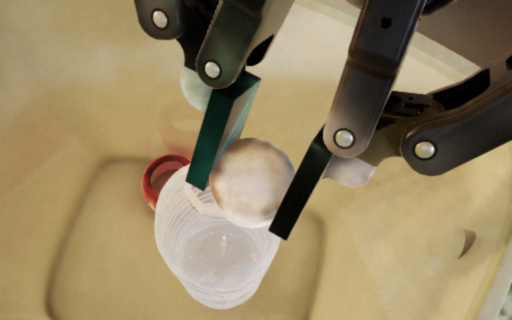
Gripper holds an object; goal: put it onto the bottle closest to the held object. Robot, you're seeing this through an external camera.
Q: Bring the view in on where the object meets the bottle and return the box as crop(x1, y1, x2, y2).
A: crop(140, 80, 380, 320)
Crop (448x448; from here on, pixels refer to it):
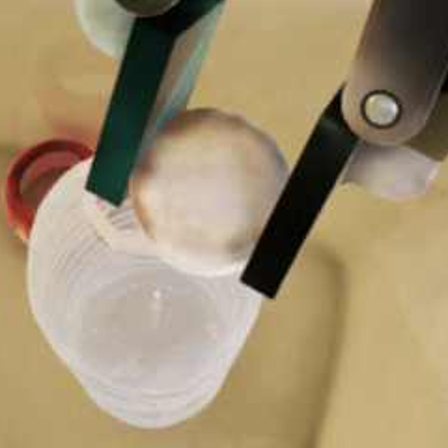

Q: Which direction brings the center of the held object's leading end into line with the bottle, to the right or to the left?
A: Left

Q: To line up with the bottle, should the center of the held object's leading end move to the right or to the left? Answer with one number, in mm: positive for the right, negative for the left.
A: -13

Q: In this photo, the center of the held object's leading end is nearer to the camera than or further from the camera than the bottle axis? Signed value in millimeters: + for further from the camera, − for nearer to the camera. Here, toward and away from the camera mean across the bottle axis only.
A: -4

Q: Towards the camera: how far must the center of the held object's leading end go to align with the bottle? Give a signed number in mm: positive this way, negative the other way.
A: -4

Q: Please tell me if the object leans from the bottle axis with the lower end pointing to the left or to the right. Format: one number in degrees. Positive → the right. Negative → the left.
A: +3

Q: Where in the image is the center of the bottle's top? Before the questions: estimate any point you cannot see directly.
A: (141, 185)

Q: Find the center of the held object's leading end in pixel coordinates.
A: (209, 203)

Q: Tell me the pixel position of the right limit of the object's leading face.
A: (285, 205)

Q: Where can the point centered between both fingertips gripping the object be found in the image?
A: (202, 213)

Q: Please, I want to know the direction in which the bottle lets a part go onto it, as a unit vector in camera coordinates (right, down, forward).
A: [-0.06, 0.40, 0.91]

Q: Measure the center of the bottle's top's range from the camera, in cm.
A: 15.9 cm

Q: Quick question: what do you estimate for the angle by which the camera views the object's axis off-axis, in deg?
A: 17

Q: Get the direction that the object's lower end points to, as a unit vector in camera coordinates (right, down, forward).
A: [-0.02, 0.35, 0.94]

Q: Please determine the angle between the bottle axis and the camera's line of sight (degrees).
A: 21

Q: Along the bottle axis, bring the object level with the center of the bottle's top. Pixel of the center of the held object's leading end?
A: (208, 209)

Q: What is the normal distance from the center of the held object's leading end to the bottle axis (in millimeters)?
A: 14
